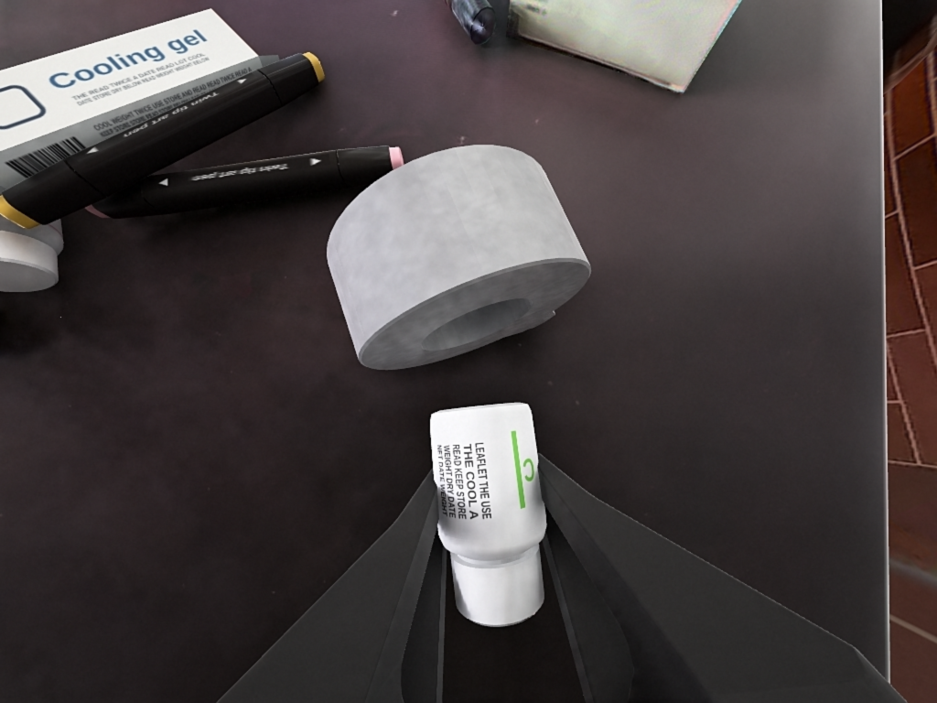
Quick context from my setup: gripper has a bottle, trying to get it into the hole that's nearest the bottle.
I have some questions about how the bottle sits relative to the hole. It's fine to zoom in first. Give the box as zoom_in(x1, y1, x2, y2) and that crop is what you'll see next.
zoom_in(210, 193, 720, 703)
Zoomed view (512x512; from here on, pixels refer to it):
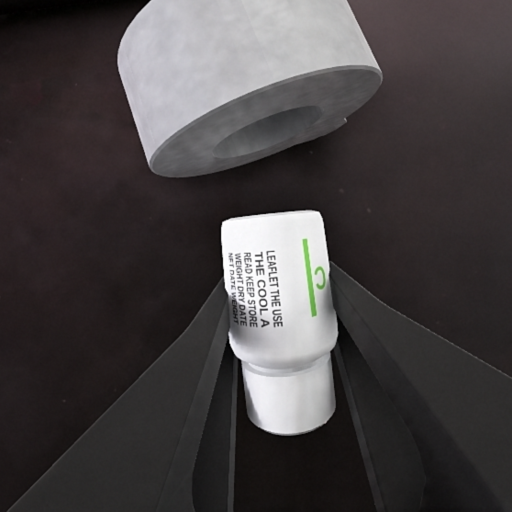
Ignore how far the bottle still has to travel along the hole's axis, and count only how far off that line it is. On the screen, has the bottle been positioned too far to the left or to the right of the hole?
It has been positioned too far to the left.
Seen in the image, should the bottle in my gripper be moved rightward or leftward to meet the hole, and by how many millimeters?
Rightward, 8.9 mm
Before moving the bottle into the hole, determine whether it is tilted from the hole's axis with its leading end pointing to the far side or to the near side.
far side
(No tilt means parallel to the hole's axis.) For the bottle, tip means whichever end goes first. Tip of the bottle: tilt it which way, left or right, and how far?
15° to the left
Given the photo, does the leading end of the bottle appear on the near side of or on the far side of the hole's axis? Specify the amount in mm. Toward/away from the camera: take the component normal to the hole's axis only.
3.8 mm to the far side
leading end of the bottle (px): [270, 214]
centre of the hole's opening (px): [268, 134]
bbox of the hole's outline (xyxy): [211, 105, 323, 157]
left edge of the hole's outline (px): [213, 156]
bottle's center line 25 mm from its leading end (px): [279, 295]
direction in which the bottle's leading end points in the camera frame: [-0.10, -0.97, 0.20]
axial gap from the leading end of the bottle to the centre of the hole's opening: 24.5 mm
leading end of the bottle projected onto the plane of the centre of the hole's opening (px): [244, 146]
